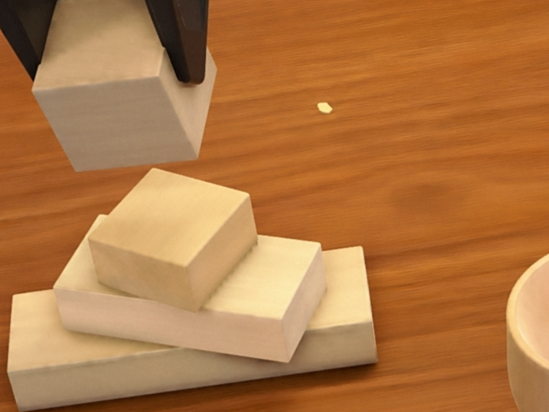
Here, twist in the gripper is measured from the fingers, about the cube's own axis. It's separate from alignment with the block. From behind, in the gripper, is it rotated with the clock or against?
with
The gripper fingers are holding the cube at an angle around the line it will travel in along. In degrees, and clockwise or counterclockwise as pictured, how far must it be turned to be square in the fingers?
2 degrees, counterclockwise
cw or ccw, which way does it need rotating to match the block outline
cw
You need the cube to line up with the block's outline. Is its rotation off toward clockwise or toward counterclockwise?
It's off toward counterclockwise.
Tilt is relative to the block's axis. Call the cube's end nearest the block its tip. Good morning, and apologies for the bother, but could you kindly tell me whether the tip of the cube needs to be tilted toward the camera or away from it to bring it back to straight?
Toward
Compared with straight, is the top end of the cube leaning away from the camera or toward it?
Toward
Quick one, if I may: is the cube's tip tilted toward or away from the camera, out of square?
Away
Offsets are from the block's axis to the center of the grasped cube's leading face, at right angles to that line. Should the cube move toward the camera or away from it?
away
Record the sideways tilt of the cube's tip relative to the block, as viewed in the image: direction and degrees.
Right, 10°
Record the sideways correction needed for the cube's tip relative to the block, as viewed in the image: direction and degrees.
Left, 10°
